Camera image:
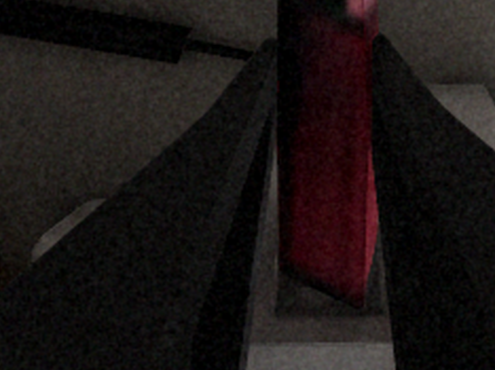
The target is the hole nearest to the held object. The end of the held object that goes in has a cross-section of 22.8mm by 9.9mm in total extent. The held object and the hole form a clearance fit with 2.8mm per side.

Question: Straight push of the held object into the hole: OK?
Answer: Not yet. Roll the held object 23.6 deg counterclockwise, as seen from its back end. Then guide it straight in.
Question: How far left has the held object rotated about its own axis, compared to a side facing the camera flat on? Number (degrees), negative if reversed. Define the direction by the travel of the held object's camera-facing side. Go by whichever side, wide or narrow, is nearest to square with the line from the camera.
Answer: 24.7
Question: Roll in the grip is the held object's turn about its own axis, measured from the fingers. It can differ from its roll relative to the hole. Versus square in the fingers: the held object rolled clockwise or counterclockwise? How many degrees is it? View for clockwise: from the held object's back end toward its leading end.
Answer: Clockwise, 24.3 deg
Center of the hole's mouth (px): [328, 282]
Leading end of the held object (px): [327, 274]
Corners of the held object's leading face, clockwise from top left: [297, 240], [376, 274], [363, 315], [278, 275]
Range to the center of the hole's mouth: 15.3 cm
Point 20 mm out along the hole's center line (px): [326, 212]
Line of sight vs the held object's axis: 39.9 deg
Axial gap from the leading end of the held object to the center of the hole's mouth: 5 mm
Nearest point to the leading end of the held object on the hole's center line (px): [327, 266]
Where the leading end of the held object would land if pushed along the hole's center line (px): [327, 290]
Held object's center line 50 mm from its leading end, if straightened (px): [324, 89]
